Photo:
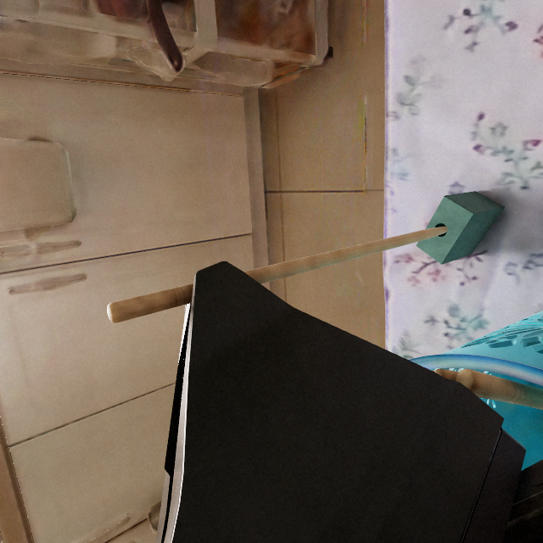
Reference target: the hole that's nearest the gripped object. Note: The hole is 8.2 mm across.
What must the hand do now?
Swing the gripped object's rear end 4° to the far side, pivoting on its leading end. Shift the gripped object 6.3 mm to the far side. Then slide it straight in.
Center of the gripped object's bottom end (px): x=445, y=229
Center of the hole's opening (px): x=440, y=230
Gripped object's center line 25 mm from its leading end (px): x=424, y=234
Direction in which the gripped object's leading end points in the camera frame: [0.75, -0.19, 0.63]
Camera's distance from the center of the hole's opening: 24.9 cm
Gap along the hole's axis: 5.8 mm
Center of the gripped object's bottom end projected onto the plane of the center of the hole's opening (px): x=450, y=228
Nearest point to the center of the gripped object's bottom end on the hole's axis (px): x=435, y=231
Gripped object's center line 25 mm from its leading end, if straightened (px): x=421, y=235
